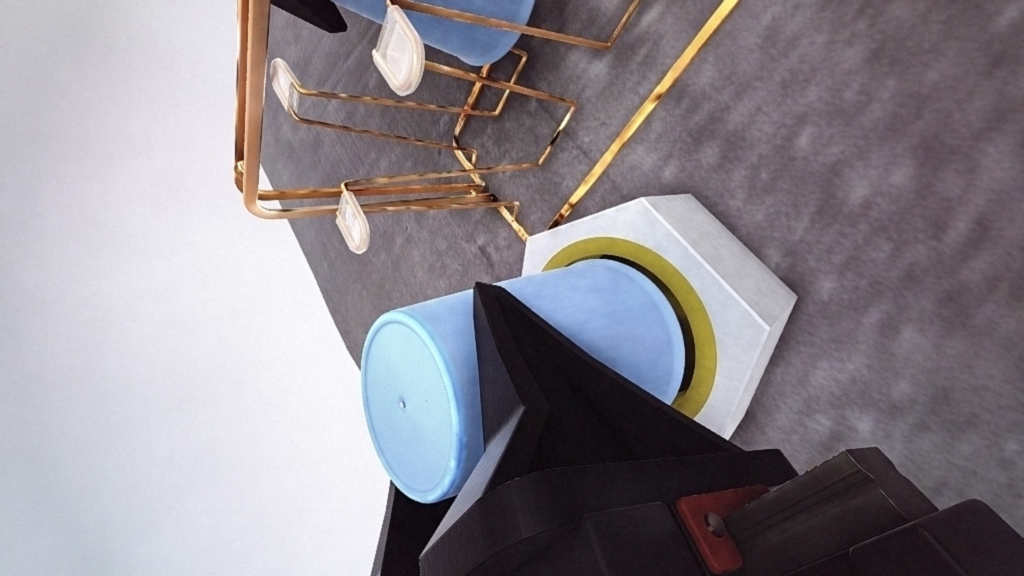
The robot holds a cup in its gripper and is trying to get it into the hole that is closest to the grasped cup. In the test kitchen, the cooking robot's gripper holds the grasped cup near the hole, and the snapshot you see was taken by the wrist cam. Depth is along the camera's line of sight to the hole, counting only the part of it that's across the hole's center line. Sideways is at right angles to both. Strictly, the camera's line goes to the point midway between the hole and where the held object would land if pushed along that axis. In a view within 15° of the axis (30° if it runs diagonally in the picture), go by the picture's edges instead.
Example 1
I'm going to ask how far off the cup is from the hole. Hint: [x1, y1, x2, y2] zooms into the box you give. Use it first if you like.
[320, 50, 810, 540]
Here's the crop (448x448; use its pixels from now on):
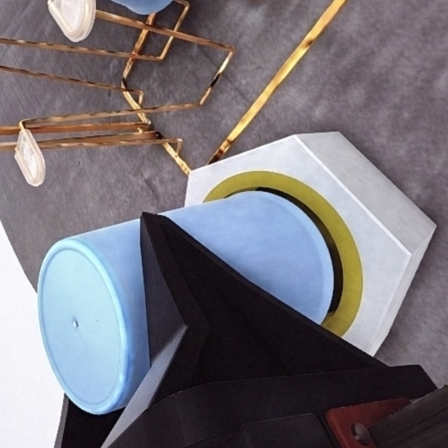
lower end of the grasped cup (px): (254,268)
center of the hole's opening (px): (261,264)
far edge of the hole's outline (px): (213,291)
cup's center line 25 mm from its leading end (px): (226,277)
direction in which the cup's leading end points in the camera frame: [0.71, -0.07, 0.71]
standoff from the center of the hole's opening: 7.8 mm
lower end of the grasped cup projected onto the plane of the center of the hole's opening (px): (262,264)
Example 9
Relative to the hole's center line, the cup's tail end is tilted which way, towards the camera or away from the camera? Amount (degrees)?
4° towards
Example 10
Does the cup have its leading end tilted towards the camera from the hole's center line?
no
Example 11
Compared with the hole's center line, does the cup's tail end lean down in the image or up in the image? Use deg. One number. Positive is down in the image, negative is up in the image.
-6
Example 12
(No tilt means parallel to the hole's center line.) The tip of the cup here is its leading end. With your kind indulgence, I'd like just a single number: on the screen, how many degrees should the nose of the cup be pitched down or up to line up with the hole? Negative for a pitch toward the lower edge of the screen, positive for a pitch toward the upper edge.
+6°
